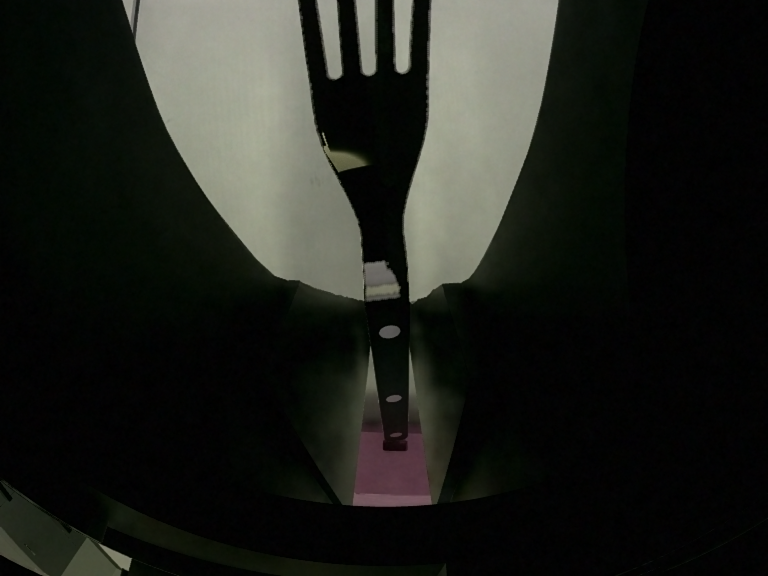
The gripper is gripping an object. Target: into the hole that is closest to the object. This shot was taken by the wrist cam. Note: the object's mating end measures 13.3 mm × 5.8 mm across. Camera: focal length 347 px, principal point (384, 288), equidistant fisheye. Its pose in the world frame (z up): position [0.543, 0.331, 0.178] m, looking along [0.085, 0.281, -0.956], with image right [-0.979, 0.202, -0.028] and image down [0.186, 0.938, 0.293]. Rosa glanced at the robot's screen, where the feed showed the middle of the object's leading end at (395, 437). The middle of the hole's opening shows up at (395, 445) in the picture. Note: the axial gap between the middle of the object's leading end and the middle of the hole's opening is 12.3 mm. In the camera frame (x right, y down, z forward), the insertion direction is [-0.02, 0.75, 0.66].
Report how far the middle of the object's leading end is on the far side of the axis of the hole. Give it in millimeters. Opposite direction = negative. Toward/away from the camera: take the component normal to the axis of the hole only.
0
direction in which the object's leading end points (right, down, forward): [0.05, 0.69, 0.73]
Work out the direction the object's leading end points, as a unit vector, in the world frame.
[0.14, 0.86, -0.49]
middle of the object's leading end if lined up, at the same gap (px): (396, 437)
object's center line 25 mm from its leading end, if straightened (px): (398, 417)
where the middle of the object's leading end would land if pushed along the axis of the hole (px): (394, 445)
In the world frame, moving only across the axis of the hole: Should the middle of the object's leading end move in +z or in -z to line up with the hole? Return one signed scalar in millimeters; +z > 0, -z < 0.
0
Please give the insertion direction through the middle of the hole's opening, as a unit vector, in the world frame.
[0.22, 0.88, -0.41]
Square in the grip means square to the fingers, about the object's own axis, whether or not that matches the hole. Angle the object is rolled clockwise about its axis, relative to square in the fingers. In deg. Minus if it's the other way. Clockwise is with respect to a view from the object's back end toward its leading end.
-6
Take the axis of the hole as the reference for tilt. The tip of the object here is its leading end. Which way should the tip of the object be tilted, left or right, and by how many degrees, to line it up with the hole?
Left, 3 degrees
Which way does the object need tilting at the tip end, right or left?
Left
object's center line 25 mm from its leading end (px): (394, 421)
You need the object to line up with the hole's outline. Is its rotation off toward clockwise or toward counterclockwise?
It's off toward counterclockwise.
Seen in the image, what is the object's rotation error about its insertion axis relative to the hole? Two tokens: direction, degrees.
anticlockwise 9
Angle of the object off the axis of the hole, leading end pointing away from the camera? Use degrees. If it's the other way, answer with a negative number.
6
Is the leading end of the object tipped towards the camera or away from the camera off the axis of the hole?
away
